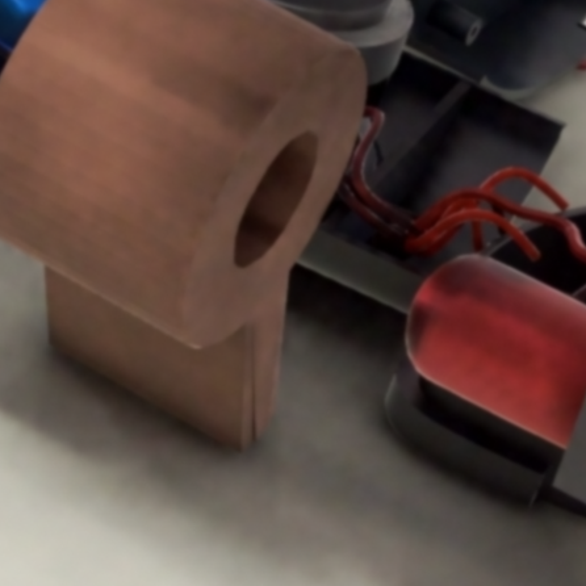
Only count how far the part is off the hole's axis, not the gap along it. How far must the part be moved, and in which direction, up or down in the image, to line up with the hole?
2 mm up

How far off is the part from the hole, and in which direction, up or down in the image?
2 mm down

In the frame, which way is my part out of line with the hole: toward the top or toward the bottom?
bottom
